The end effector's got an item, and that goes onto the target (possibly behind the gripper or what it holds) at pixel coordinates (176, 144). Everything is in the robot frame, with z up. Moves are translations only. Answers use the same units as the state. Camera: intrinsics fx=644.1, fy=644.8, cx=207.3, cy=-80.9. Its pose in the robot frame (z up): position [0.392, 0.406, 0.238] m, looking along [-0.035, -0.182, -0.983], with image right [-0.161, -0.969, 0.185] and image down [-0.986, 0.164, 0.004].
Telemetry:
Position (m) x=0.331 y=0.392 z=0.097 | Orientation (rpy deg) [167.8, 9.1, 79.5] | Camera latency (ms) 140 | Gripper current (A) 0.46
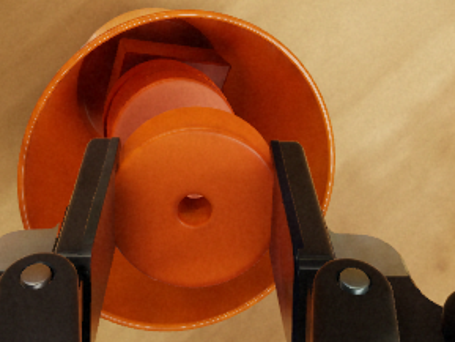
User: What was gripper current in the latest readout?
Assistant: 0.46 A
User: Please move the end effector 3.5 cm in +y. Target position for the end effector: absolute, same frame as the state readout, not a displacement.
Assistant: x=0.331 y=0.427 z=0.097
